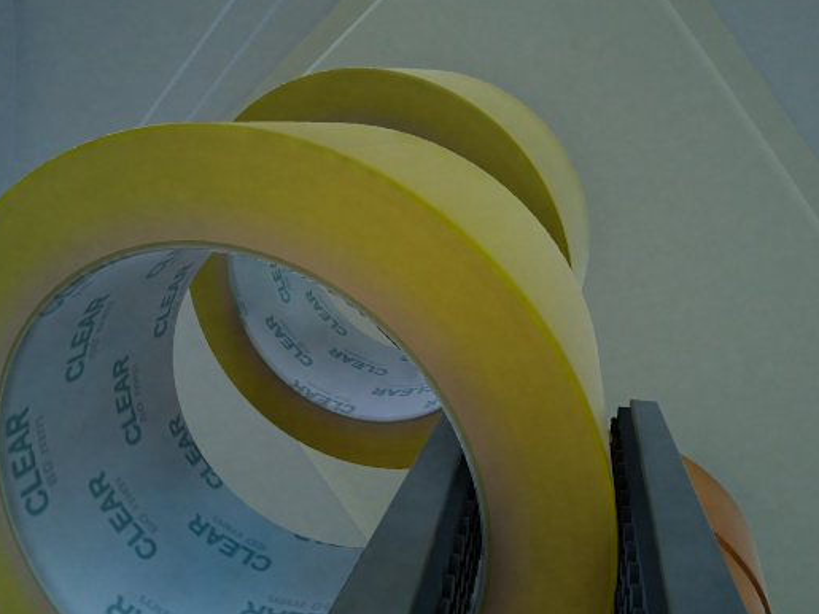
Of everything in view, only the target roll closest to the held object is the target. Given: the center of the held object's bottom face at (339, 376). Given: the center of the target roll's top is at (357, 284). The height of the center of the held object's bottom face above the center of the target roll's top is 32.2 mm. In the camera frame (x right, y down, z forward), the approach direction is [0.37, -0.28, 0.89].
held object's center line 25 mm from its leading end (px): (300, 419)
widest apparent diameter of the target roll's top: 418 px
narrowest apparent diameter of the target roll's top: 371 px
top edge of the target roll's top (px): (356, 66)
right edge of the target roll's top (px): (573, 310)
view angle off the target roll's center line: 28 deg
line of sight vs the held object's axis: 28 deg
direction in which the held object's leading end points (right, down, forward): [0.29, -0.23, 0.93]
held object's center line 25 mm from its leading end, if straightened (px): (291, 424)
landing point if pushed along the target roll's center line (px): (384, 331)

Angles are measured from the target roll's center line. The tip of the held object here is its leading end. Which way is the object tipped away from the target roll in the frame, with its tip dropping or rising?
dropping

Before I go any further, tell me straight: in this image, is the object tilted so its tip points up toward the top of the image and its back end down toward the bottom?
No

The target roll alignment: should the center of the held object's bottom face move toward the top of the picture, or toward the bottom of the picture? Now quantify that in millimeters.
up, 13.0 mm

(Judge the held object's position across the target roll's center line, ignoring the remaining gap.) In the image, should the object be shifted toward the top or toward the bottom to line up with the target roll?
Toward the top

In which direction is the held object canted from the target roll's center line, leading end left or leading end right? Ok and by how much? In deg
left, 5 deg

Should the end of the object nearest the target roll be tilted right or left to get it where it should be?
right
